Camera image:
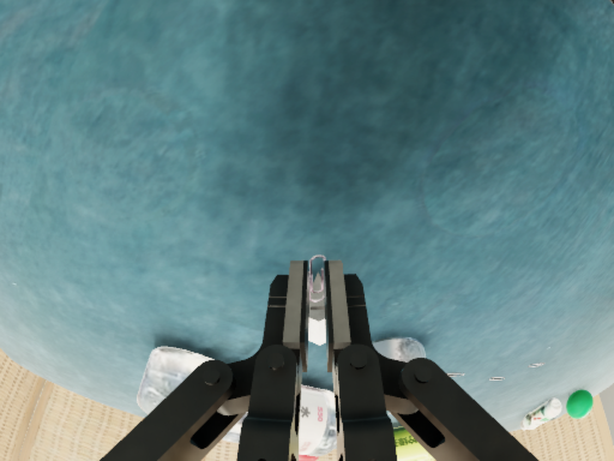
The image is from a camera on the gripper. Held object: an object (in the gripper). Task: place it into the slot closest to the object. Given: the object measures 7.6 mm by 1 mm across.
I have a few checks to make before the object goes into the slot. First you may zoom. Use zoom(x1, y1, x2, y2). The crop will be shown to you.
zoom(230, 260, 350, 380)
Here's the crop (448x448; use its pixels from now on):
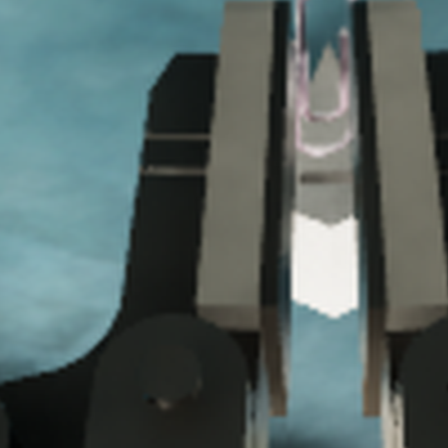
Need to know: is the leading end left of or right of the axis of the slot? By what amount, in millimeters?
1 mm left
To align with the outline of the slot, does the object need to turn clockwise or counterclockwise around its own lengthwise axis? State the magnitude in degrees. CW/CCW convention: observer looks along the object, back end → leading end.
12 deg clockwise
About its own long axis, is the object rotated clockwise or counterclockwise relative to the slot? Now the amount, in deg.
12 deg counterclockwise
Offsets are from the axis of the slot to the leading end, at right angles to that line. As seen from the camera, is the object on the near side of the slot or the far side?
near
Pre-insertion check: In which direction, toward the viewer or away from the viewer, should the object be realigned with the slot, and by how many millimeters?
Away from the viewer, 7 mm
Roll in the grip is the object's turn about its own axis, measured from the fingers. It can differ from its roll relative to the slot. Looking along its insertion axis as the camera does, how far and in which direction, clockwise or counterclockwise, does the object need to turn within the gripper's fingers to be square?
It needs to turn 12° clockwise in the fingers.
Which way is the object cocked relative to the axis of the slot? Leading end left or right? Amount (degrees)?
1 deg left
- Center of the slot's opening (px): (330, 178)
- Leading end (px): (325, 152)
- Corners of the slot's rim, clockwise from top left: (297, 172), (362, 171), (363, 183), (297, 184)
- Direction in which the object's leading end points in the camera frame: [0.04, 0.76, 0.65]
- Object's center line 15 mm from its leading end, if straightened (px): (321, 70)
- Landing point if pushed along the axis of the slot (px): (327, 220)
